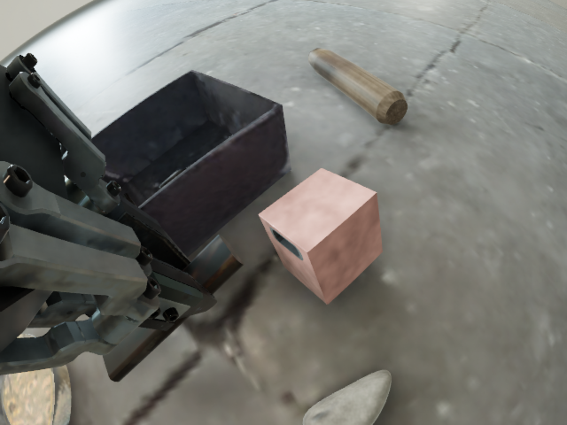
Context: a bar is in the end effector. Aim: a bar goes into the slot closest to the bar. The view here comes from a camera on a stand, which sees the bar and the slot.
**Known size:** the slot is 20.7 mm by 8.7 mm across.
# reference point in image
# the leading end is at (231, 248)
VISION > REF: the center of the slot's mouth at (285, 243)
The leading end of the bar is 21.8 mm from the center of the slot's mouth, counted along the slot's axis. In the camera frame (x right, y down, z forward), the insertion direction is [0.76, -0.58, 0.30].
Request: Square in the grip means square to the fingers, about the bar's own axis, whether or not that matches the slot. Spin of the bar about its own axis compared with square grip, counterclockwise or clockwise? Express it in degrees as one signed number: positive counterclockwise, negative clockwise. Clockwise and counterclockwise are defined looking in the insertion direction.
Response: 8
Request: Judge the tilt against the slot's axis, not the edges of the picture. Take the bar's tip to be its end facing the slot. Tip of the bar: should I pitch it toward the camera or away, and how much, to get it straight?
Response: Away, 14°
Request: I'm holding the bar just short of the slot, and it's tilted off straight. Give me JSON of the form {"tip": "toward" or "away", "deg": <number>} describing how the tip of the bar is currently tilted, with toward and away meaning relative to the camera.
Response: {"tip": "toward", "deg": 14}
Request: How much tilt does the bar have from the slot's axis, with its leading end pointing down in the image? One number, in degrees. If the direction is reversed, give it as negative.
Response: -6
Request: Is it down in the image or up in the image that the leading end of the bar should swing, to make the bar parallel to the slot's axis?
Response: down
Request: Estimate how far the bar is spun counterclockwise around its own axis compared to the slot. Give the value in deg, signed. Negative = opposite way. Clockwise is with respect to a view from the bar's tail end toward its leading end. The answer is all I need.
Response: -10
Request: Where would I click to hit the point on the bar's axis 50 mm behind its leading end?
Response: (161, 316)
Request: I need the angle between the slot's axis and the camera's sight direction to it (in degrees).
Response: 76 degrees
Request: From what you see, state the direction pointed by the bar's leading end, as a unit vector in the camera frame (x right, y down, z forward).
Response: [0.72, -0.69, 0.06]
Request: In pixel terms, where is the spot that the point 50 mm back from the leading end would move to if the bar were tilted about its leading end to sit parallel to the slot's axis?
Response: (146, 313)
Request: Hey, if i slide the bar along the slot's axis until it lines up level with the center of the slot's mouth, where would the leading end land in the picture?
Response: (267, 221)
